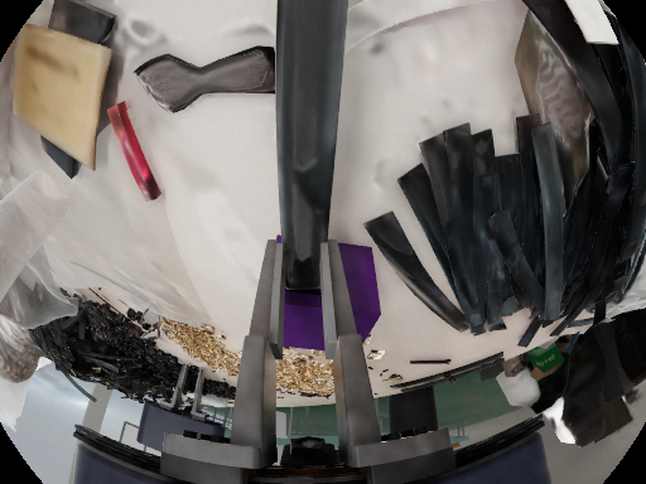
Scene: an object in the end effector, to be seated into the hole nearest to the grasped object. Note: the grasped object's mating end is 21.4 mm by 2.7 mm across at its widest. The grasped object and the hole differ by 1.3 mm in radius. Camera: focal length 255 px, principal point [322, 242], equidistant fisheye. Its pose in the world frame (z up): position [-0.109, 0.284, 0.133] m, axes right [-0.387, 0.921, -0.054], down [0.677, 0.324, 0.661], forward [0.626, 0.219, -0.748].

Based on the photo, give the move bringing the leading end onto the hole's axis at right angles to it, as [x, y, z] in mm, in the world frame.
[0.1, -0.2, 0.5]

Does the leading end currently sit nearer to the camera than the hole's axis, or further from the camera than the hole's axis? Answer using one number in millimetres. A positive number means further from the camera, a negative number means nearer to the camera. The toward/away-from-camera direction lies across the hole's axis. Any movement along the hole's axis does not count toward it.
1

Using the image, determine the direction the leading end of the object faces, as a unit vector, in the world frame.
[0.94, 0.33, -0.02]

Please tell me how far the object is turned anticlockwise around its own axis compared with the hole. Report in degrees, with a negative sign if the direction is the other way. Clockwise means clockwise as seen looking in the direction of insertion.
7.2

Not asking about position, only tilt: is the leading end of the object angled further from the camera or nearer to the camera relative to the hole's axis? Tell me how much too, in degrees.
Further, 1.5°

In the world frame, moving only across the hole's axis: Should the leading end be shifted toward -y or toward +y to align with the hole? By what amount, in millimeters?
0 mm

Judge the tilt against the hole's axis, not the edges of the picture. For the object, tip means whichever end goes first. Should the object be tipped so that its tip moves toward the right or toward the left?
Its tip should move toward the left.

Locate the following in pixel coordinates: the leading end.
[304, 287]

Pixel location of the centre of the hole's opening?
[303, 289]

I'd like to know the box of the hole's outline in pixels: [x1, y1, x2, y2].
[282, 283, 324, 295]

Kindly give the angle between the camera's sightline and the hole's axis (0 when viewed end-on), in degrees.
37.3°

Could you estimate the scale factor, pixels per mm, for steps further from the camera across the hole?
1.4

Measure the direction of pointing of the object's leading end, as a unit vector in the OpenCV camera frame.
[-0.06, 0.73, 0.68]

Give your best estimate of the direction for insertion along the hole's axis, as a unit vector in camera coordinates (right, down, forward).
[-0.14, 0.74, 0.66]

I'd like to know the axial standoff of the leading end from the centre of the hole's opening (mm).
1 mm

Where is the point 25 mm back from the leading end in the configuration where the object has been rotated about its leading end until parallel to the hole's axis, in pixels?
[308, 256]

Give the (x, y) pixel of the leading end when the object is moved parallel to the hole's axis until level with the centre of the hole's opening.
[304, 289]
